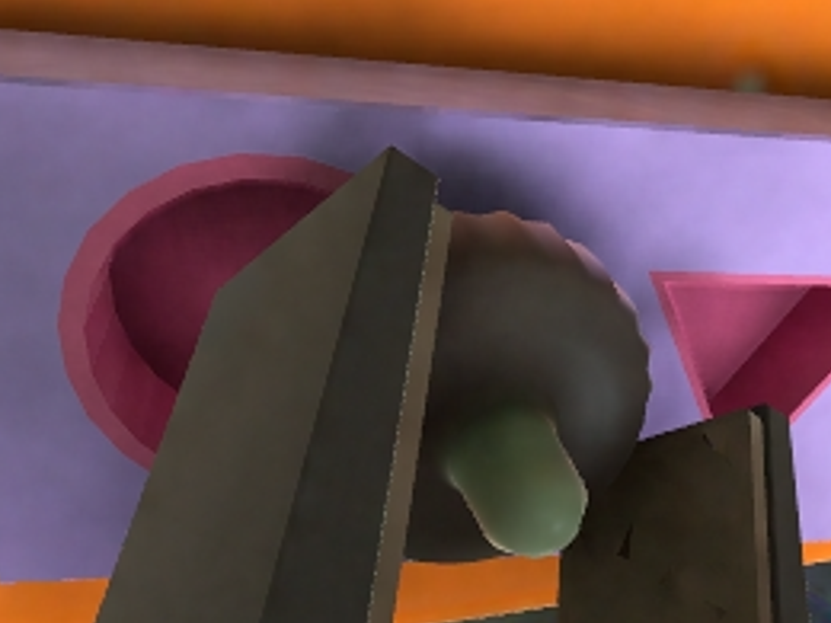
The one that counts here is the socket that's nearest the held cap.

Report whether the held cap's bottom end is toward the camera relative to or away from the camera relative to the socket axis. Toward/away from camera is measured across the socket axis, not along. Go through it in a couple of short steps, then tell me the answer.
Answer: Leading end at (459, 376), socket at (277, 351)
Gap along the axis ≈ 11.4 mm
Pushed straight in, it lands at (445, 324)
Its miss has a component of 9.7 px toward the camera
Scale that way ≈ 8.08 px/mm
Offset = 9.7 / 8.08 = 1.2 mm
Final answer: Toward
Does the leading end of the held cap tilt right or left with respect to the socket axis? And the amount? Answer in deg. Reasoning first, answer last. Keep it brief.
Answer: Leading end at (459, 376)
20 mm back along its center line: (527, 496)
If it were straight, that would be at (495, 496)
The difference has a component of 32.9 px right
At about 11.82 px/mm, that's 32.9 / 11.82 = 2.8 mm
Its rear end leans asin(2.8 / 20) = 8° that way, so its leading end points left
Final answer: Left, 8°
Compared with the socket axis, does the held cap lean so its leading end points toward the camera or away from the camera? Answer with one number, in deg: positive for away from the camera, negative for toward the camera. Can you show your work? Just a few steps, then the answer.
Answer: Leading end at (459, 376)
20 mm back along its center line: (527, 496)
If it were straight, that would be at (495, 496)
The difference has a component of 5.8 px away from the camera
At about 9.36 px/mm, that's 5.8 / 9.36 = 0.6 mm
Its rear end leans asin(0.6 / 20) = 2° that way, so its leading end points toward the camera
Final answer: -2
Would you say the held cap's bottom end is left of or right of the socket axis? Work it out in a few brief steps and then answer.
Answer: Leading end at (459, 376), socket at (277, 351)
Gap along the axis ≈ 11.4 mm
Pushed straight in, it lands at (445, 324)
Its miss has a component of 169.2 px right
Scale that way ≈ 9.21 px/mm
Offset = 169.2 / 9.21 = 18.4 mm
Final answer: Right
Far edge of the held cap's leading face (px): (466, 510)
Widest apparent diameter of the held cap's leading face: 358 px
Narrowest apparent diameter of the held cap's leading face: 293 px
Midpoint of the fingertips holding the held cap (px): (522, 369)
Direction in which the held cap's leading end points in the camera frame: [-0.35, -0.55, 0.76]
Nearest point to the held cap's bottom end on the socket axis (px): (275, 407)
